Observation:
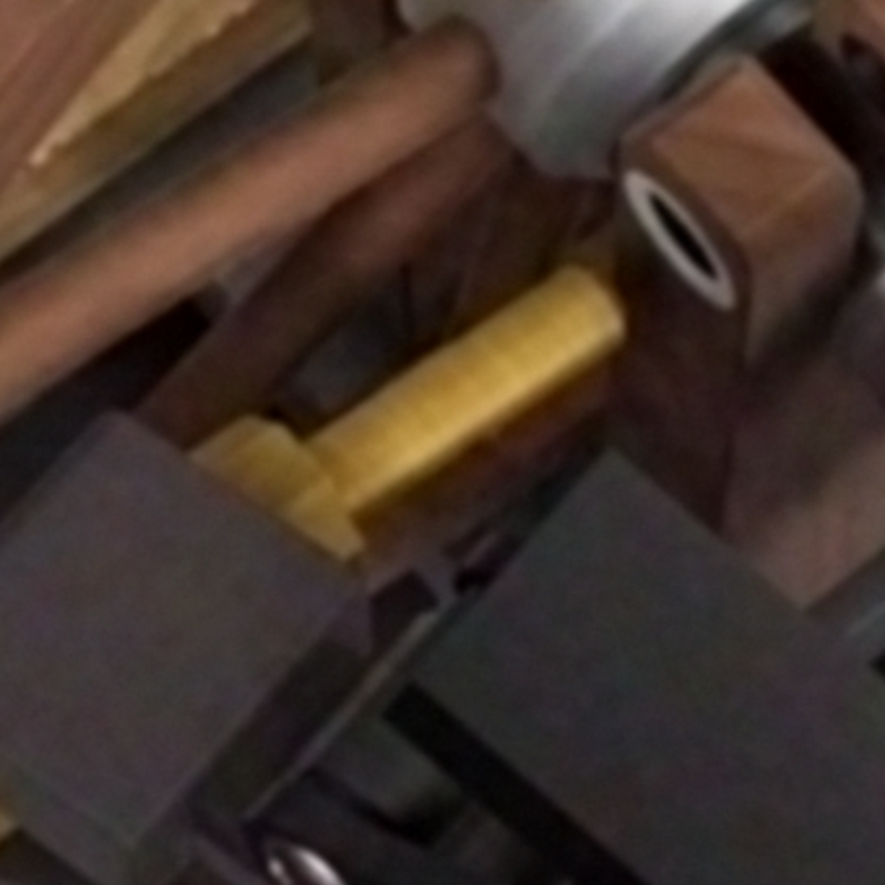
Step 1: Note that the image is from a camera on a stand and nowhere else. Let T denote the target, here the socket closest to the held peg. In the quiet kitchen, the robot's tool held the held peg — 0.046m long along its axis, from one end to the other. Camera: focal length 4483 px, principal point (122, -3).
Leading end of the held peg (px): (607, 296)
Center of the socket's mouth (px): (681, 239)
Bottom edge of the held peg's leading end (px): (633, 335)
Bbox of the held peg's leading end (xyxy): [577, 256, 636, 336]
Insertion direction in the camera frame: [0.79, -0.59, 0.15]
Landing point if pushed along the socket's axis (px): (681, 239)
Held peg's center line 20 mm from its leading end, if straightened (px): (313, 523)
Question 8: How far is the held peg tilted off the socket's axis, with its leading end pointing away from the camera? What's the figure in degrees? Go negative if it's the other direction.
+9
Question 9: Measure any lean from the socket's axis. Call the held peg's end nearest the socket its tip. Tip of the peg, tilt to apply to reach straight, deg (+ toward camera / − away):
9°
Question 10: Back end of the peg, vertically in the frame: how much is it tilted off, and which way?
3°, up
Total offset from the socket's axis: 0.0 mm
